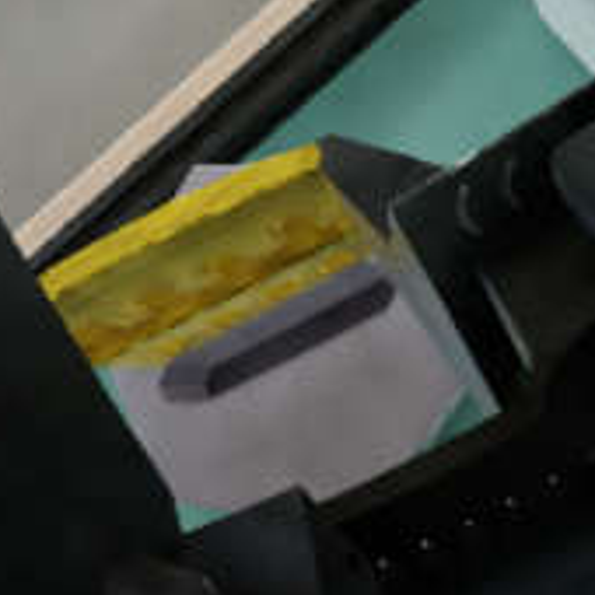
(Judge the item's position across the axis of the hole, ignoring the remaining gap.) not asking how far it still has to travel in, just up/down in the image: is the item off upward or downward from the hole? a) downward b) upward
b
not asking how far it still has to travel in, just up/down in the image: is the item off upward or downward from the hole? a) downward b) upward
b
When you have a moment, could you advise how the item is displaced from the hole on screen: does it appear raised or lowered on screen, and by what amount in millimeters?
Raised, 8 mm
